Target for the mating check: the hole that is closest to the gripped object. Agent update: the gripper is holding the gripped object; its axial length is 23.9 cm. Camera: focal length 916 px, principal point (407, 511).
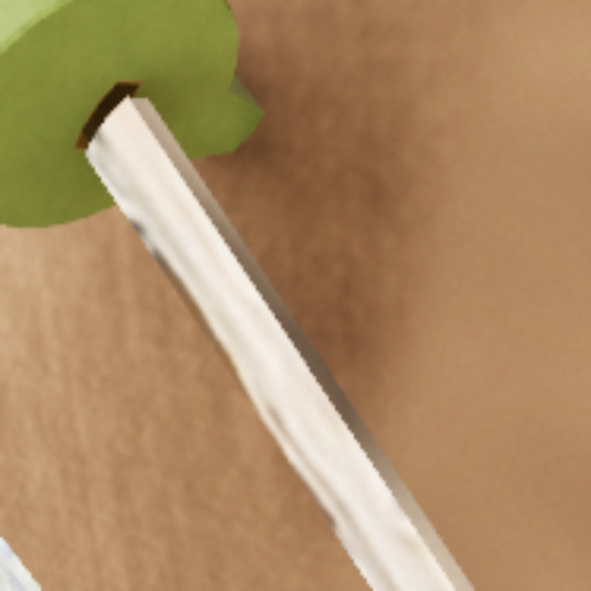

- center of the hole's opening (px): (104, 116)
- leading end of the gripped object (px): (113, 127)
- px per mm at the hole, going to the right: 6.5
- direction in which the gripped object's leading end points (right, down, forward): [-0.55, -0.83, 0.04]
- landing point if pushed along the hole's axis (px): (104, 116)
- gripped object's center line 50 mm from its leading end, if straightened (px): (306, 384)
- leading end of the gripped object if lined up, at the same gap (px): (113, 127)

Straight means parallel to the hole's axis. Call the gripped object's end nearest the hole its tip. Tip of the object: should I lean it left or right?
Left.

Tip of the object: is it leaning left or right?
Right.
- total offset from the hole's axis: 0.1 mm
